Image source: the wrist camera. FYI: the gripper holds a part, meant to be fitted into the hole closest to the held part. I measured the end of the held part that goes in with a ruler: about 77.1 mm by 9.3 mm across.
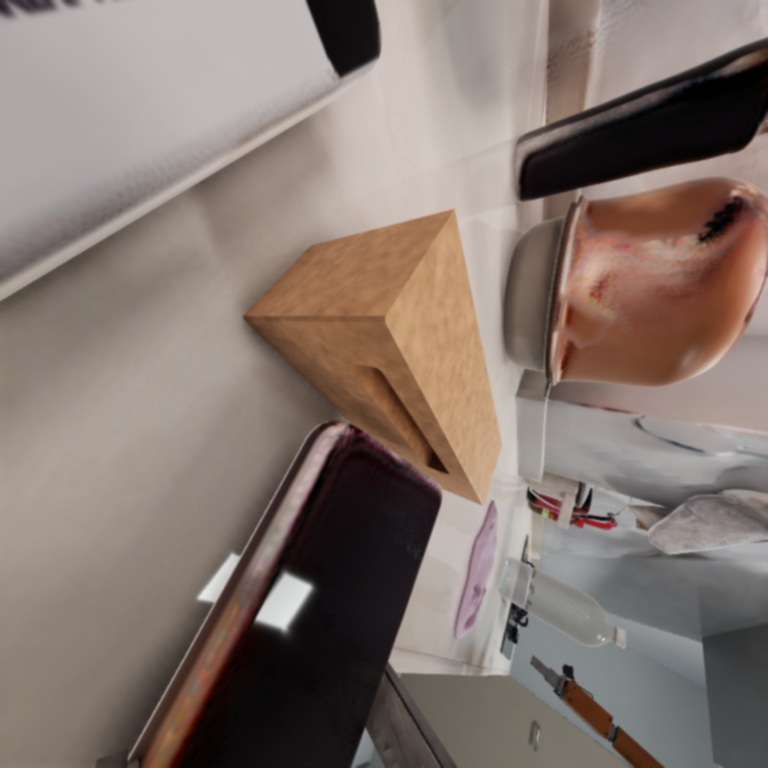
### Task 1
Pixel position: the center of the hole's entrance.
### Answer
(410, 433)

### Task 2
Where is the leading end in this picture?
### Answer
(400, 457)

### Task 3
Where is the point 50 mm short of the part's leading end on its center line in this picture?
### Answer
(334, 615)

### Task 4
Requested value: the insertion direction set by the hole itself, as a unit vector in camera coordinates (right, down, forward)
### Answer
[0.45, -0.80, 0.41]

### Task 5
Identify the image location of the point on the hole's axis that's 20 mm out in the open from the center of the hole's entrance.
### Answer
(387, 483)

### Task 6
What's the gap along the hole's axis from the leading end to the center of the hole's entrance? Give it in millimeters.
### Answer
9.9 mm

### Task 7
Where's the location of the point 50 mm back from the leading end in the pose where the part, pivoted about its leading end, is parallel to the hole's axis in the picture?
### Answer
(325, 618)

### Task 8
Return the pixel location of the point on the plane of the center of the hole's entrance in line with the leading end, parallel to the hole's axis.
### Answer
(411, 433)

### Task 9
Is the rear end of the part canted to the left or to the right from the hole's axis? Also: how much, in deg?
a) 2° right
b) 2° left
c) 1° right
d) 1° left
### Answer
a

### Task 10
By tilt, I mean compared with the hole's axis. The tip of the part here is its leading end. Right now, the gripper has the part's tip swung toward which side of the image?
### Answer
Left

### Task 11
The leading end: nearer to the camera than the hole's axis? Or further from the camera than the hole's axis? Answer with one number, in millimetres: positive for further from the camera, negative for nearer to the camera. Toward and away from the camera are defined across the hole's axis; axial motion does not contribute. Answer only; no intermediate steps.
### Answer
+0.2

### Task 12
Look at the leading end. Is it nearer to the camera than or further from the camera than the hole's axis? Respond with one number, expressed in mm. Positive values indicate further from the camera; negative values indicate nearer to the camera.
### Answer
+0.2

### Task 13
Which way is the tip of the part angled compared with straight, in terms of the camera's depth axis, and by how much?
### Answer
Toward the camera, 5°

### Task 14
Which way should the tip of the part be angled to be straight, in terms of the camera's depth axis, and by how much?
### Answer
Away from the camera, 5°
